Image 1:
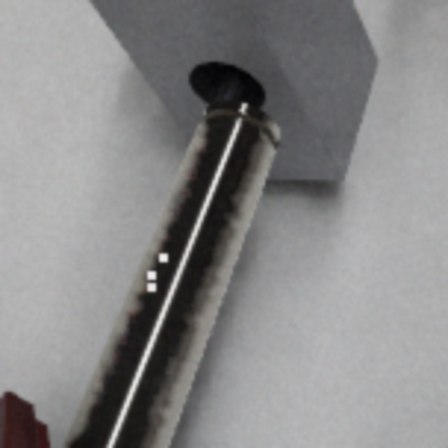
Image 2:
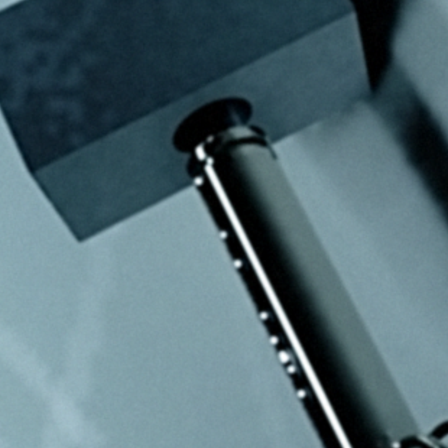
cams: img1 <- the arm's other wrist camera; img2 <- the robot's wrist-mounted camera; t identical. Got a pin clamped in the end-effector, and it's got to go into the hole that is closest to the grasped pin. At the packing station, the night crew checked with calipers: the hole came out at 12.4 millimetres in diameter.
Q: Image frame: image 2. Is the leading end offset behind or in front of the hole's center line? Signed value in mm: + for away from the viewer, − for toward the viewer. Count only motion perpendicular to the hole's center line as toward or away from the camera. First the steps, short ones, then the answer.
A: Image 2: leading end at (225, 150), hole at (212, 125)
Image 1: leading end at (242, 124), hole at (226, 88)
Let g be the gap along the axis, d the offset away from image 2's camera, and s the offset to the right in image 2
s ≈ -0.1 mm
In image 2 it looks 3.9 mm out along the axis: 0.87 g + 0.49 d = 3.9
In image 1 it looks 4.1 mm across the axis (right is positive): -0.76 d + 0.65 s = 4.1
Solving: g = 7.6 mm, d = -5.5 mm
So: -5.5
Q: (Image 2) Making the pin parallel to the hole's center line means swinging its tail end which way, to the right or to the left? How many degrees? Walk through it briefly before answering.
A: Leading end at (225, 150)
30 mm back along its center line: (319, 337)
If it were straight, that would be at (323, 334)
The difference has a component of 4.5 px to the left
At about 7.92 px/mm, that's 4.5 / 7.92 = 0.6 mm
Its tail end leans asin(0.6 / 30) = 1° that way, so its leading end points to the right
So: 1° right
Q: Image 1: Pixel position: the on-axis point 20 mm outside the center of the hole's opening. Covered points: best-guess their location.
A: (184, 195)
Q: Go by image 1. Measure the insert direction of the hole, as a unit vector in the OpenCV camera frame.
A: [0.34, -0.80, 0.49]
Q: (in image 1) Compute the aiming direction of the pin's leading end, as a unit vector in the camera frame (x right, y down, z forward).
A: [0.35, -0.79, 0.50]
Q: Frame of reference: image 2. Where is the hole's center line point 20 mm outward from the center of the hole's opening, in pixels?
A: (273, 238)
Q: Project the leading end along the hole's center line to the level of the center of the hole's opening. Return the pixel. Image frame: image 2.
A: (203, 109)
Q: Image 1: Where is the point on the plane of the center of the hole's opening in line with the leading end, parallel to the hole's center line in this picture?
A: (257, 85)
